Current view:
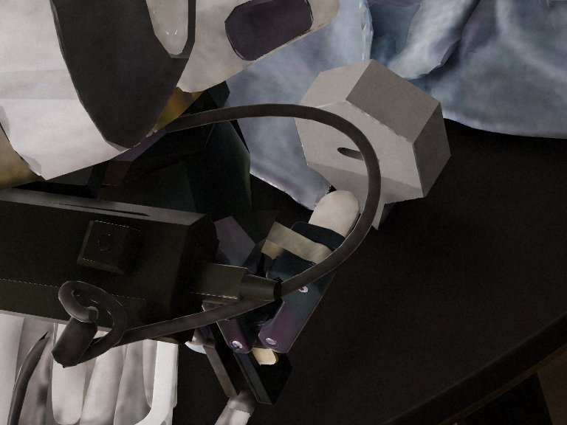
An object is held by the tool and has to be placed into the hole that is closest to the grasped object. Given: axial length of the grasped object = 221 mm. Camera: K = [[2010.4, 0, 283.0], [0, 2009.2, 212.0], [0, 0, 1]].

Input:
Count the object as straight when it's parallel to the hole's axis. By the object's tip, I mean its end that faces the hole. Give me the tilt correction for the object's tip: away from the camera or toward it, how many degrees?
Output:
Away from the camera, 4°
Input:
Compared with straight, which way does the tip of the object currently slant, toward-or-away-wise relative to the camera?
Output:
Toward the camera
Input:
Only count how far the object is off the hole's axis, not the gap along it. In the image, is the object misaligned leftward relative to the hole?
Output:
No
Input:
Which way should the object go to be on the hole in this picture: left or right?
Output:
left
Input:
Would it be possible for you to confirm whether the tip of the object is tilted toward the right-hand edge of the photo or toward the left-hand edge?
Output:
It is tilted toward the left-hand edge.
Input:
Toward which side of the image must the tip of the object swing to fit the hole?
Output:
Right
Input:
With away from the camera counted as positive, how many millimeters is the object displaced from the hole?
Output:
11.3 mm
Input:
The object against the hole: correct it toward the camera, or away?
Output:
toward the camera
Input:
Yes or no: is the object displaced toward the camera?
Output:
No
